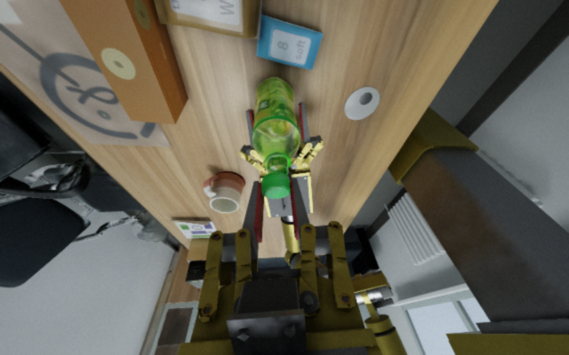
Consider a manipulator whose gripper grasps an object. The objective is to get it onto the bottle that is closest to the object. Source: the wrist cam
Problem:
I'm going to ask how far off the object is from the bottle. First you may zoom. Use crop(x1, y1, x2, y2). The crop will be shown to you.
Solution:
crop(220, 130, 320, 230)
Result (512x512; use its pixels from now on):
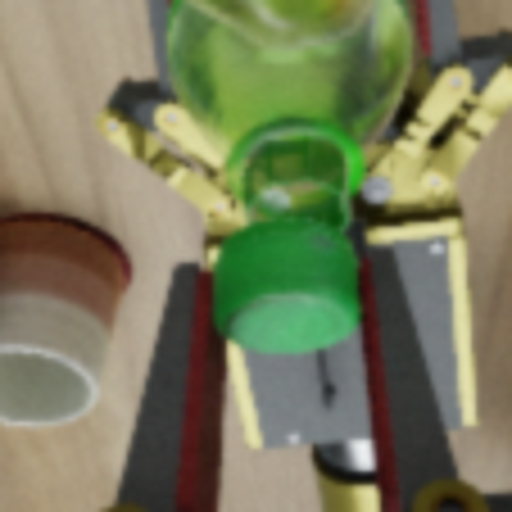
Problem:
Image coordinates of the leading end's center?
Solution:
(285, 253)
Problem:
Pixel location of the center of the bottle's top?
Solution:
(297, 216)
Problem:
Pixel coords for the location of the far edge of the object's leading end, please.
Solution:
(287, 285)
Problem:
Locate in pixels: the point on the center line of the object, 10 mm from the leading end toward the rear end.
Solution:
(287, 296)
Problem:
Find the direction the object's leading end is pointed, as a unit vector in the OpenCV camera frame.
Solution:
[-0.06, -0.86, 0.51]
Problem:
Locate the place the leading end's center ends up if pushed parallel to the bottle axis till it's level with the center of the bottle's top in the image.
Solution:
(284, 207)
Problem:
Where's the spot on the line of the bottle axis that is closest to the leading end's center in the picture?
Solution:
(300, 262)
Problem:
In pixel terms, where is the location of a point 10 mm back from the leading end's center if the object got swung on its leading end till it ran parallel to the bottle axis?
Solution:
(286, 291)
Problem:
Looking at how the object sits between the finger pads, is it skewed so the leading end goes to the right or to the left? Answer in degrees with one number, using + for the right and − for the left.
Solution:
0
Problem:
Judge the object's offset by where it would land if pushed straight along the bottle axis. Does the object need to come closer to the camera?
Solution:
No.
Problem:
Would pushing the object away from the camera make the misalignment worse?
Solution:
No
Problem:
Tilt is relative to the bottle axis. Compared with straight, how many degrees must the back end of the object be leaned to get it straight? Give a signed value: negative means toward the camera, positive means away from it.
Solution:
-10°
